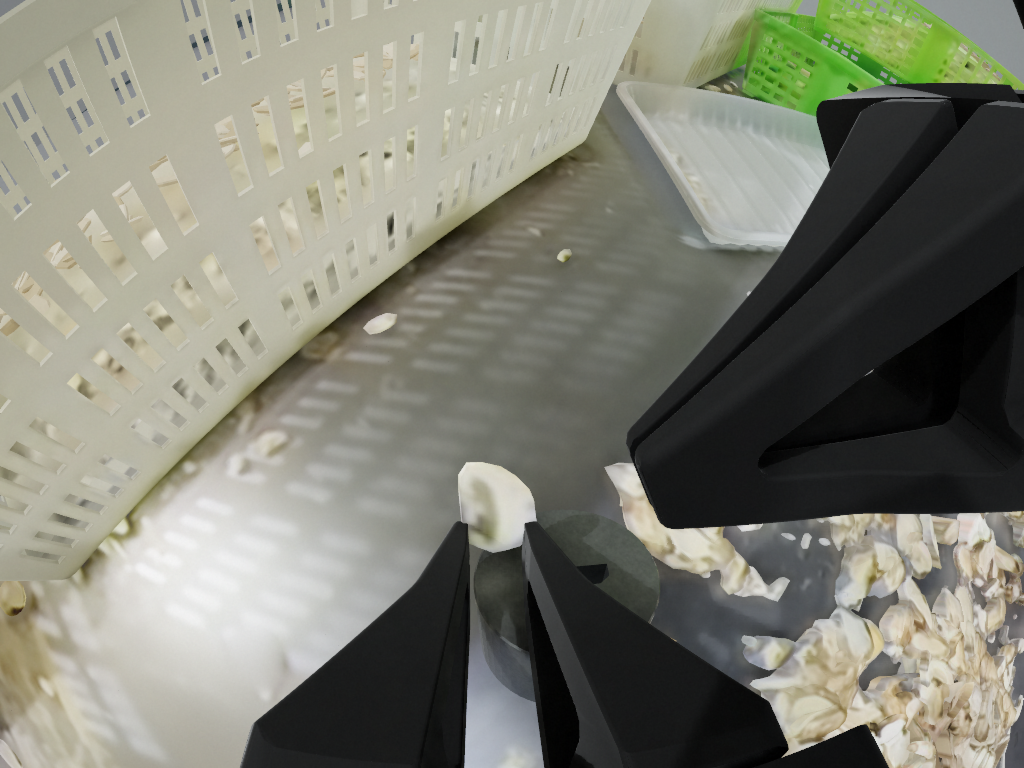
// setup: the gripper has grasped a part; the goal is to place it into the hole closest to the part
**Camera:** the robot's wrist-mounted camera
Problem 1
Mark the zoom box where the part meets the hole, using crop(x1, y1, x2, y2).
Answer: crop(390, 330, 740, 680)
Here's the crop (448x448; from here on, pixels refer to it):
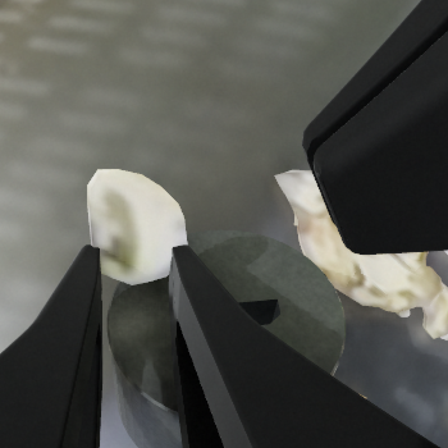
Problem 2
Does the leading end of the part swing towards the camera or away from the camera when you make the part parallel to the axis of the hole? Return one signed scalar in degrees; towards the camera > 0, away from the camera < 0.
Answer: 2
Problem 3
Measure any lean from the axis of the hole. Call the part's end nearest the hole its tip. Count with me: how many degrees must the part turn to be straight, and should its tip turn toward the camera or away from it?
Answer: 2 degrees, toward the camera.
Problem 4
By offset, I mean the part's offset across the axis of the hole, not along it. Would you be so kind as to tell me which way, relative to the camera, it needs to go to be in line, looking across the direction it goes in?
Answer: Toward the camera
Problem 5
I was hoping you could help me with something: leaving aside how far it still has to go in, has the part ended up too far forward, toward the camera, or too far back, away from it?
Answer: back
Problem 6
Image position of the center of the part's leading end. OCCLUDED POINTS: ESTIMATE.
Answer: [146, 280]
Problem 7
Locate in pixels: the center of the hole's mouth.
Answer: [228, 316]
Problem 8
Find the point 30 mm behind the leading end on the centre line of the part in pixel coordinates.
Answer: [122, 175]
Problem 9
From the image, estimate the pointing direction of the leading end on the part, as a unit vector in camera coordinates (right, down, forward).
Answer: [0.12, 0.82, 0.57]
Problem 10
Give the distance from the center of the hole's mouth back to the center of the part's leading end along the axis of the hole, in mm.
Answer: 7.9 mm
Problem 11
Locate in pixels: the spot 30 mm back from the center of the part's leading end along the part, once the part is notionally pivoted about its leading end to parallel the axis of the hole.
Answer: [143, 170]
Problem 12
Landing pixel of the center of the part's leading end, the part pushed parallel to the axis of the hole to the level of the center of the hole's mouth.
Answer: [147, 302]
